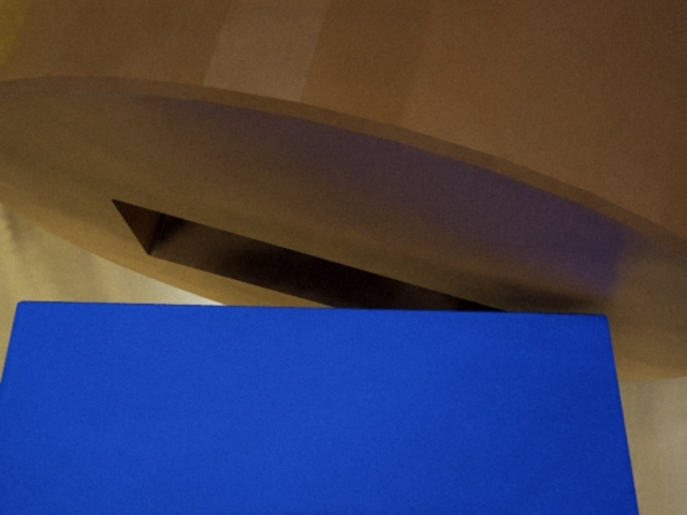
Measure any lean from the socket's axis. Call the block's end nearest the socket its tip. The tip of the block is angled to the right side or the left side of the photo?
It is angled to the left side.
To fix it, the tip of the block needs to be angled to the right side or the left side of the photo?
It needs to be angled to the right side.
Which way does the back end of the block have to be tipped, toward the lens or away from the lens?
Away from the lens
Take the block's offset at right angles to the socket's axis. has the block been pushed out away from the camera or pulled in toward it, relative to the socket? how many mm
pulled in toward the camera, 13.7 mm
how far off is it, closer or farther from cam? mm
closer, 13.7 mm
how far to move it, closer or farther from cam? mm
farther, 13.7 mm
